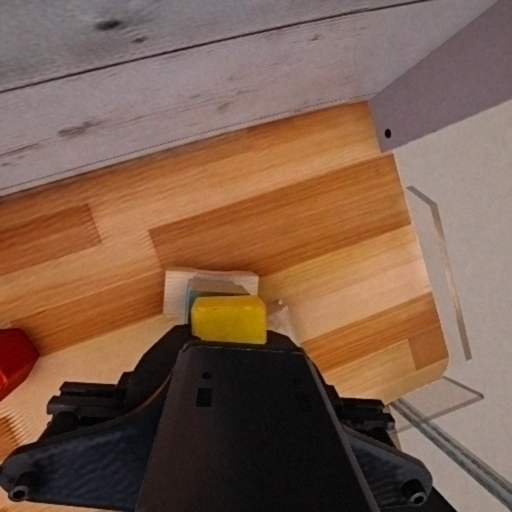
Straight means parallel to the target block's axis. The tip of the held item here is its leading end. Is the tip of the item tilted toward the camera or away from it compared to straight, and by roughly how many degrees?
Away from the camera, 3°
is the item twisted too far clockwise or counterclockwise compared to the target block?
counterclockwise
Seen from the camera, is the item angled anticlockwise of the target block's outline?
Yes
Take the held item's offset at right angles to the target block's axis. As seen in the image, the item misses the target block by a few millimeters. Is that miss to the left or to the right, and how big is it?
To the right, 3.3 mm
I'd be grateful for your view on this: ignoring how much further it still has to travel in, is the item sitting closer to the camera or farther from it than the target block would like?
farther
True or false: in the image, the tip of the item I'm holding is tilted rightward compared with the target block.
True
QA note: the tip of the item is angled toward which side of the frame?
Right
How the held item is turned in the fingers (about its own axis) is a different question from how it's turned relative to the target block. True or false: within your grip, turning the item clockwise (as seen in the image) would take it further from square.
False
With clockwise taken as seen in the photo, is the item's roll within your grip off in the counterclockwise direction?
Yes
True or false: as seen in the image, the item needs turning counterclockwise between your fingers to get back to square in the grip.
False
